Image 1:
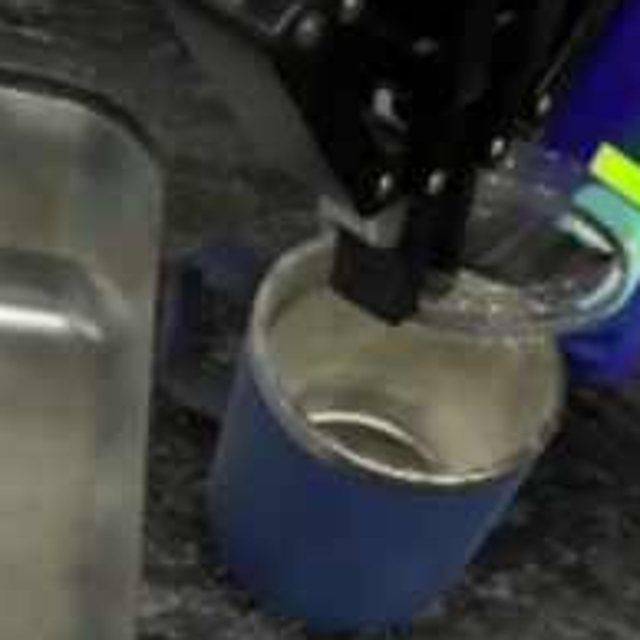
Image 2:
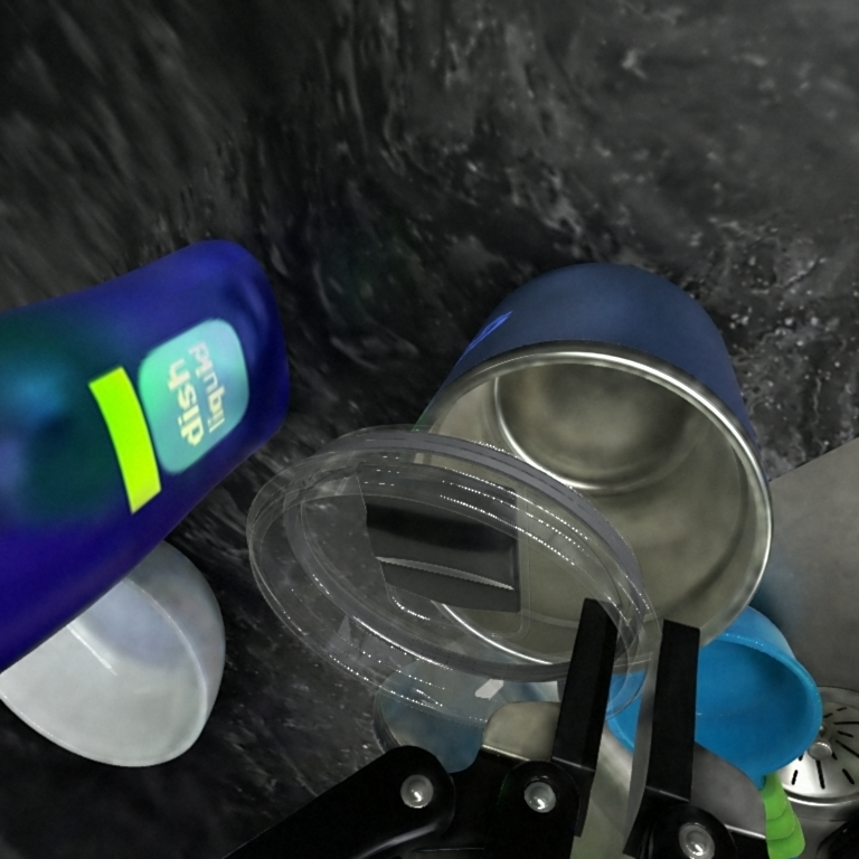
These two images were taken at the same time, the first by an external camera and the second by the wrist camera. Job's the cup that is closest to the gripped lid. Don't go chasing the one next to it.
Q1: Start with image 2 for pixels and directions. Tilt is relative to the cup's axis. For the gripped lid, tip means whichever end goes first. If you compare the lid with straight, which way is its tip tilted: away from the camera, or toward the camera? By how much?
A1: Toward the camera, 20 degrees
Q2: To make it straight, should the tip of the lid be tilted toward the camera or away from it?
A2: The tip should be tilted 20° away from the camera.
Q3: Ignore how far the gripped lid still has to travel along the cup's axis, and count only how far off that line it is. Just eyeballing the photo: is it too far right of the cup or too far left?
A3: It's too far left.
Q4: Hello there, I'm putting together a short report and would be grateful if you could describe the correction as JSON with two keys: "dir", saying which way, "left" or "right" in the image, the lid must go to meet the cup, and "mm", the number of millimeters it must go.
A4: {"dir": "right", "mm": 22.8}
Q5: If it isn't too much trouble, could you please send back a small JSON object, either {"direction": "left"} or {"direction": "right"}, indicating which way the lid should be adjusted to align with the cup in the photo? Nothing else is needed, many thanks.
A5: {"direction": "right"}
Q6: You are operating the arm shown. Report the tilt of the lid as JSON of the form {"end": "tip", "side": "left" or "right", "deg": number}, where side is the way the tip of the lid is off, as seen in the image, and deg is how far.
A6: {"end": "tip", "side": "right", "deg": 2}
